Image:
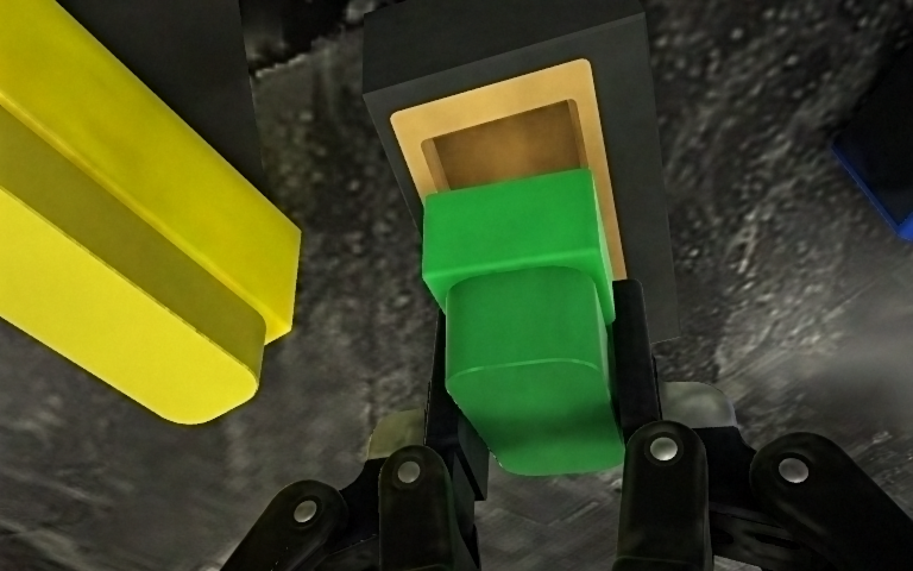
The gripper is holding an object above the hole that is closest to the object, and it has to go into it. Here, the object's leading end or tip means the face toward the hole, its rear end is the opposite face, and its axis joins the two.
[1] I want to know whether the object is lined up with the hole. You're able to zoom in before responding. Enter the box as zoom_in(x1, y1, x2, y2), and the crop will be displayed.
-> zoom_in(270, 10, 780, 520)
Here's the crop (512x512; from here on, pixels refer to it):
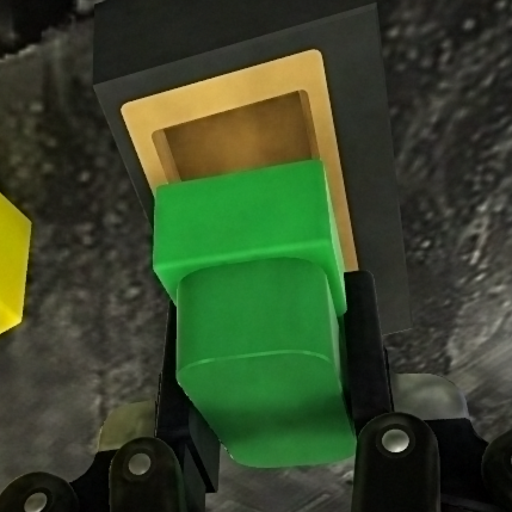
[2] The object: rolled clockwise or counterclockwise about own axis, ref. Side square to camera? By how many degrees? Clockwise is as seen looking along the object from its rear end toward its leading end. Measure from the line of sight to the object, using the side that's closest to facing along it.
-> 9 degrees counterclockwise
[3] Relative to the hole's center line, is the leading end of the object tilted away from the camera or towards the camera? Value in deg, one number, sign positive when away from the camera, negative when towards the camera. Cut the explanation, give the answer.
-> -15
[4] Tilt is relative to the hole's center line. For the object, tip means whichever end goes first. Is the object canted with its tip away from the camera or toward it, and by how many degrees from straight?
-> Tip toward the camera, 15°
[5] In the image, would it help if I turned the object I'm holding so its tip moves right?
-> No
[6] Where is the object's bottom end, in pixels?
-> [267, 260]
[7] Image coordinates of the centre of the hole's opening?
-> [260, 228]
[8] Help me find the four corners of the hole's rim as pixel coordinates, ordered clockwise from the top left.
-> [149, 132], [306, 87], [348, 306], [224, 336]
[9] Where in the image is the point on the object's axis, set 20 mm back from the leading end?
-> [272, 345]
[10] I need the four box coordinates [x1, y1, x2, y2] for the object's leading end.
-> [153, 156, 355, 333]
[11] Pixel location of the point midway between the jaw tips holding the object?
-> [275, 310]
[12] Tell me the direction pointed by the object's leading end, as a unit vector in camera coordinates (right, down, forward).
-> [0.00, -0.86, 0.52]
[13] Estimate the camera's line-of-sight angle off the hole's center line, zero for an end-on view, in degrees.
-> 40
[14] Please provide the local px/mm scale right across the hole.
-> 4.5
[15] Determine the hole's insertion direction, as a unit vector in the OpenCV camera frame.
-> [-0.08, -0.68, 0.73]
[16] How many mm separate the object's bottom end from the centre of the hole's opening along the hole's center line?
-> 11.1 mm
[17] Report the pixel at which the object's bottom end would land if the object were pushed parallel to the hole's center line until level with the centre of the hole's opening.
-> [260, 228]
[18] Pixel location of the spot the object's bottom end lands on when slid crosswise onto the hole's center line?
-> [267, 261]
